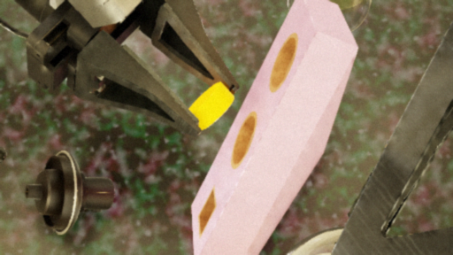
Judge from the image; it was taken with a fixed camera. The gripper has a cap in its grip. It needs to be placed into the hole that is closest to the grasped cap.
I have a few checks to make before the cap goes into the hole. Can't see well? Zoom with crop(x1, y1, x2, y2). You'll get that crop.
crop(150, 80, 300, 230)
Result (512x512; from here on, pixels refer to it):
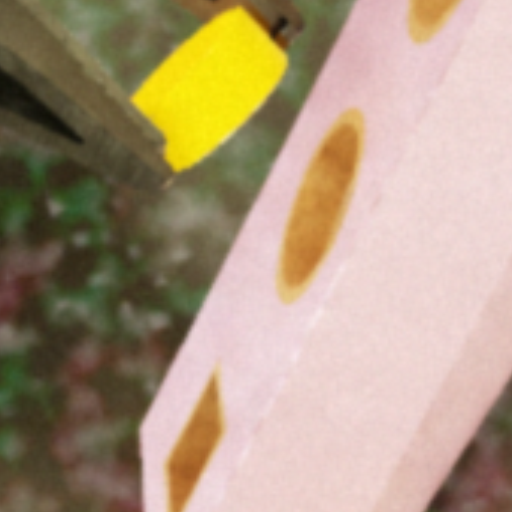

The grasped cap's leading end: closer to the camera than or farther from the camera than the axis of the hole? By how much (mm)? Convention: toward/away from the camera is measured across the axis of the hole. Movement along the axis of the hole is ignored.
Farther, 1.3 mm

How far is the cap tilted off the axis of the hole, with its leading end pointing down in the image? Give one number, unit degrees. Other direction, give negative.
25

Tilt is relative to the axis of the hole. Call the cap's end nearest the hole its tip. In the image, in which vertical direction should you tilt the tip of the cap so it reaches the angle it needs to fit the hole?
Up

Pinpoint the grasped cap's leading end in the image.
[230, 117]

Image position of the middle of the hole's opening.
[319, 205]

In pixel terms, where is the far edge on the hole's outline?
[298, 196]

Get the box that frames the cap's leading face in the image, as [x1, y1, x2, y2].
[169, 58, 291, 176]

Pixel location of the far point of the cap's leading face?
[214, 113]

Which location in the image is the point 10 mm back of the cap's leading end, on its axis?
[190, 76]

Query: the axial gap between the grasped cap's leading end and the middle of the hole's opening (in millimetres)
20.1 mm

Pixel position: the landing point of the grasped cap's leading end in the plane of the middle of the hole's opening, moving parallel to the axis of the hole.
[335, 156]

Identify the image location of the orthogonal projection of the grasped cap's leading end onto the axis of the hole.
[213, 166]

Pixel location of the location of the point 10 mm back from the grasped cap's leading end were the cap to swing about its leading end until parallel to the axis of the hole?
[176, 97]
